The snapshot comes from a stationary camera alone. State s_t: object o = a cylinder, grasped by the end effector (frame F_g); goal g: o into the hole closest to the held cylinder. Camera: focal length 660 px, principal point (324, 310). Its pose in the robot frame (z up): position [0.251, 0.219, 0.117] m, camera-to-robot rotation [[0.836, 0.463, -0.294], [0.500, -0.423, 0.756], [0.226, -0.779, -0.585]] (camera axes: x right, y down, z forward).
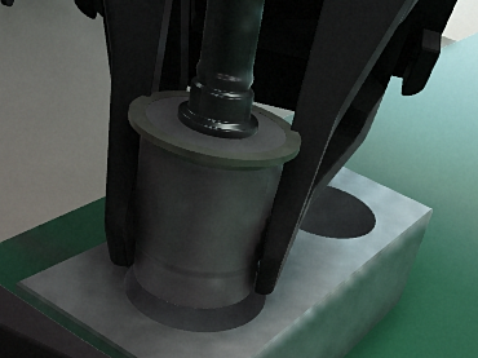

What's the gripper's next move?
Tilt the cylinder's upper end 2 deg closer to the camera, pivoting on its bottom. Then slide it straight in.
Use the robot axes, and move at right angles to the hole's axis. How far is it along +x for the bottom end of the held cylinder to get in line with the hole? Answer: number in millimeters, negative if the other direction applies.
+1
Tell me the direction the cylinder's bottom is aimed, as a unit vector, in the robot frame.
[0.02, -0.04, -1.00]
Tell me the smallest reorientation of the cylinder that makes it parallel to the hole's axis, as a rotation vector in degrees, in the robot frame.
[2, 1, 0]
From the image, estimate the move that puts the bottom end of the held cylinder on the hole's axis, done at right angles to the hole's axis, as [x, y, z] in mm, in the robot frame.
[0.6, 0.4, 0.0]
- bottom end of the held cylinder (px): (194, 274)
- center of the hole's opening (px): (196, 286)
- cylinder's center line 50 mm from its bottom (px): (233, 20)
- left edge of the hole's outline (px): (124, 276)
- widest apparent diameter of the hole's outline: 143 px
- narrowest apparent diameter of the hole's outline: 83 px
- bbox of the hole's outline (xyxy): [123, 247, 265, 332]
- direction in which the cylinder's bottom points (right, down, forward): [-0.23, 0.80, 0.55]
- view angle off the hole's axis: 54 deg
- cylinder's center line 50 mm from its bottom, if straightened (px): (229, 23)
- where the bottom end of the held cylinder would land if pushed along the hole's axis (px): (193, 286)
